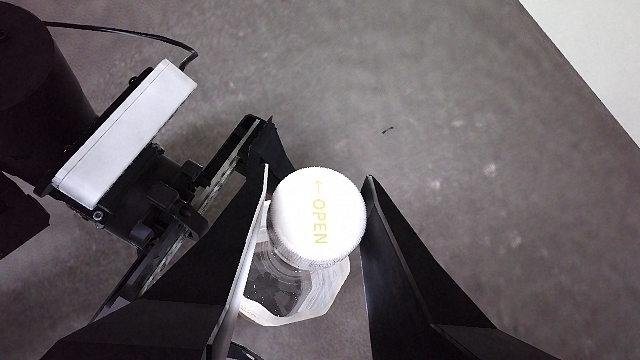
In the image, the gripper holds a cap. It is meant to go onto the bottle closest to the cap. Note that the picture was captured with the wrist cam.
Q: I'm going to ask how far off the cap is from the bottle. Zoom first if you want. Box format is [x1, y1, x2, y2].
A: [260, 180, 400, 320]
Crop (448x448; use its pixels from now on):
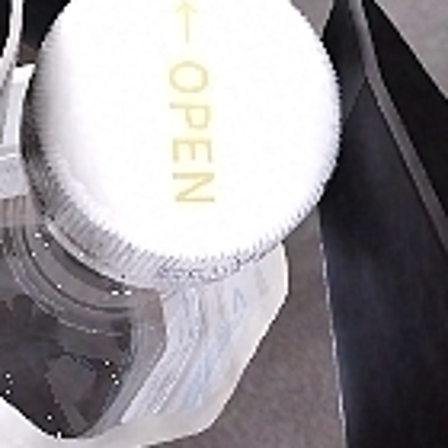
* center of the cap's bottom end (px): (163, 145)
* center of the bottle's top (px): (130, 195)
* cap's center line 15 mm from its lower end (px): (193, 99)
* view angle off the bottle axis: 13.9°
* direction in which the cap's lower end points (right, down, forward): [-0.20, 0.39, 0.90]
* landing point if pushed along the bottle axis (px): (125, 200)
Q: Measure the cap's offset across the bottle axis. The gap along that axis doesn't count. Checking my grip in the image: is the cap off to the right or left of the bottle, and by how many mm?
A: Left, 1 mm
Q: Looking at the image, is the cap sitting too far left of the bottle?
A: Yes
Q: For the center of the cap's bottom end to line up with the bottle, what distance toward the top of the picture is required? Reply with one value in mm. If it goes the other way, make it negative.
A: 1
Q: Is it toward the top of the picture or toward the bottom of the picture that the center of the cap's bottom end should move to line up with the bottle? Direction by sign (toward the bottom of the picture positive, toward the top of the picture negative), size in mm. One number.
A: -1
